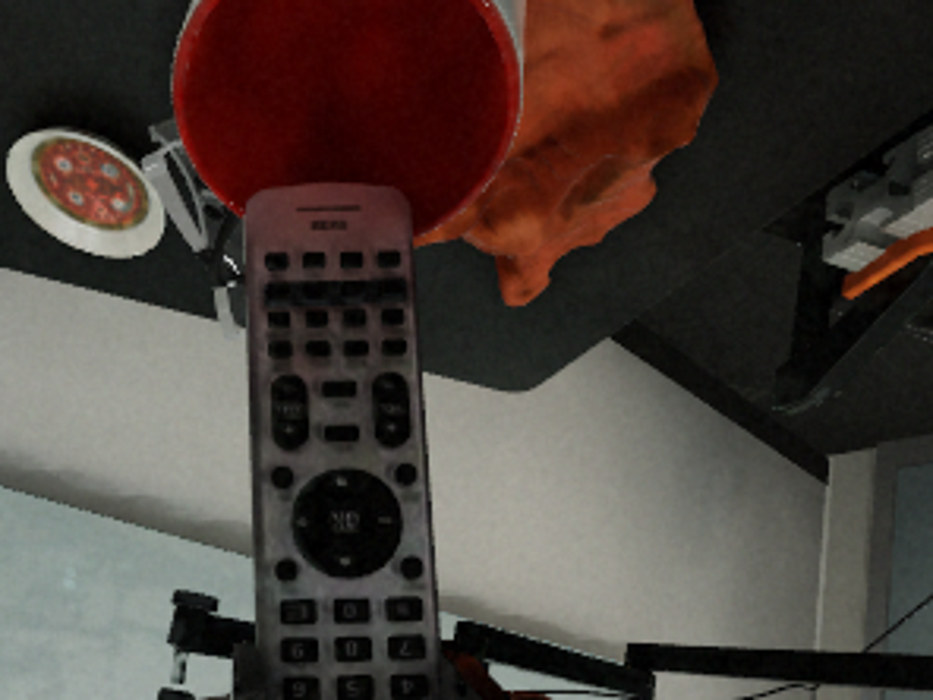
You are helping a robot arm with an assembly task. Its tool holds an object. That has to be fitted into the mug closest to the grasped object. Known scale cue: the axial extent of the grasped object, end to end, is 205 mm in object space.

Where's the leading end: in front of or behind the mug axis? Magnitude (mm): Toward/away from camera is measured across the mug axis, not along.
Behind, 18.6 mm

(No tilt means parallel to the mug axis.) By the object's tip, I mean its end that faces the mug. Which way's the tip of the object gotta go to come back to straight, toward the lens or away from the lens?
Toward

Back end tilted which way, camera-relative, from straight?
Toward the camera.

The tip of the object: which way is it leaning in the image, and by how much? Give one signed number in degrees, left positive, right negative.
12°

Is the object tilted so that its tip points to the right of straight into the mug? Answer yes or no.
no

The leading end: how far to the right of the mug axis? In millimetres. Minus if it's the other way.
-0.9
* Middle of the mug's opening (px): x=336, y=135
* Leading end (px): x=322, y=198
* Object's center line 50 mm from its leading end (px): x=330, y=356
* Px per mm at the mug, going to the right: 3.8
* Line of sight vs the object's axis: 49°
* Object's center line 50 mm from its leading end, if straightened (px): x=293, y=356
